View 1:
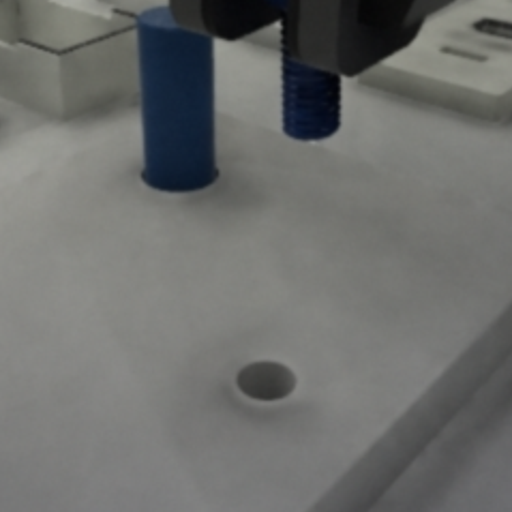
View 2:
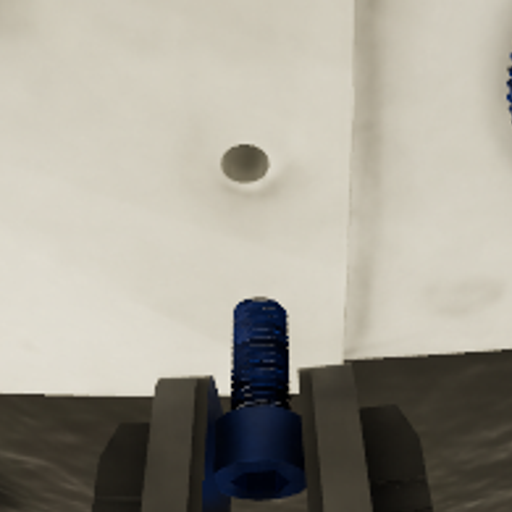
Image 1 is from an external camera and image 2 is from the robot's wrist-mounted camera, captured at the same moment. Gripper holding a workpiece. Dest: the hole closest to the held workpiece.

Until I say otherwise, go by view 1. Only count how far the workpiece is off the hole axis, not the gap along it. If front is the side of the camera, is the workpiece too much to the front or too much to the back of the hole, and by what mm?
Too much to the back, 2 mm.

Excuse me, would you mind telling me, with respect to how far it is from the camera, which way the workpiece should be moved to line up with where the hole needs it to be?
Nearer the camera

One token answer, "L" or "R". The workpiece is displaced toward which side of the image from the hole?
R

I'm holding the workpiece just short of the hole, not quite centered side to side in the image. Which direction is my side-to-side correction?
Leftward.
